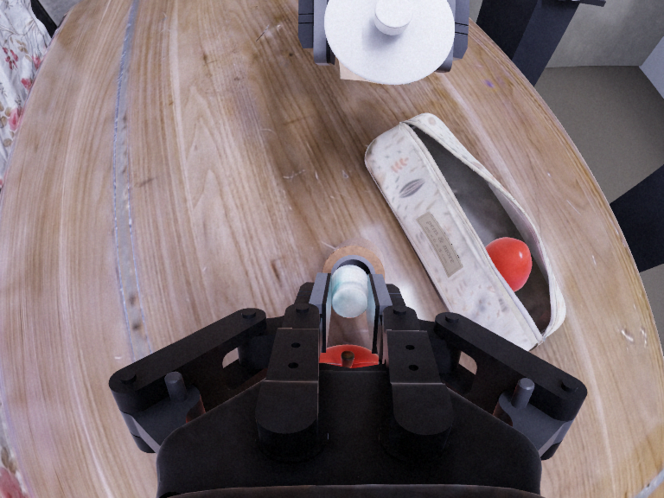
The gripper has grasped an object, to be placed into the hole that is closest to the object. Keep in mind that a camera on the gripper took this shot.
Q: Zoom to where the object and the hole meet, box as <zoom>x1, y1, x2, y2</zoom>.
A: <zoom>300, 220, 400, 320</zoom>
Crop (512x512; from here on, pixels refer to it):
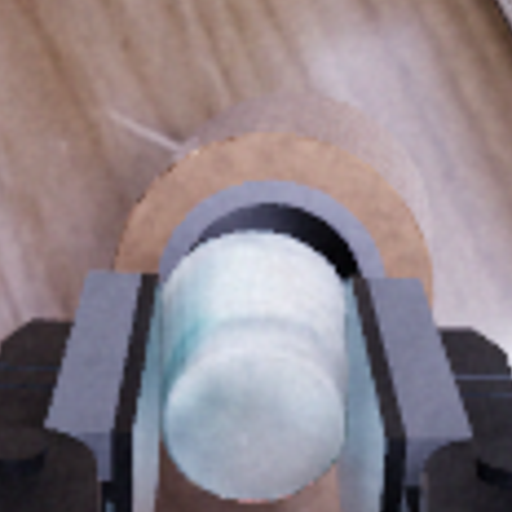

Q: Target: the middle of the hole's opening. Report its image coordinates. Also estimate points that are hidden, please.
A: (271, 294)

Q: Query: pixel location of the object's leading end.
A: (253, 317)

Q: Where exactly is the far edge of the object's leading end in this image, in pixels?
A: (224, 395)

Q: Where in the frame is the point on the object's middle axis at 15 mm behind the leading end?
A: (254, 399)

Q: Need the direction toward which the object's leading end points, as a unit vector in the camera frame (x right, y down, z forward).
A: [0.04, -0.39, 0.92]

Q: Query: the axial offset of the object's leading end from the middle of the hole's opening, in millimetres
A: 15.3 mm

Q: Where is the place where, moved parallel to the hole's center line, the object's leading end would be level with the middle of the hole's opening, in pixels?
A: (267, 279)

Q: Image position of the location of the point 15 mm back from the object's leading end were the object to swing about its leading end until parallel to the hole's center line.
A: (237, 363)

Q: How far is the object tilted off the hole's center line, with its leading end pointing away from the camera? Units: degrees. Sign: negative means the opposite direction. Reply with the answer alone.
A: -11.1

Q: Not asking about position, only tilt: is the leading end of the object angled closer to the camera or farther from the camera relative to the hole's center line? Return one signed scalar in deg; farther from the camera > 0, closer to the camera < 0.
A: -11.1

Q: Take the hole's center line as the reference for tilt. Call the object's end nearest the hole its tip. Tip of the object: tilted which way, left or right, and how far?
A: 9.4° to the left

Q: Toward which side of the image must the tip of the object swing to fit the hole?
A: Right
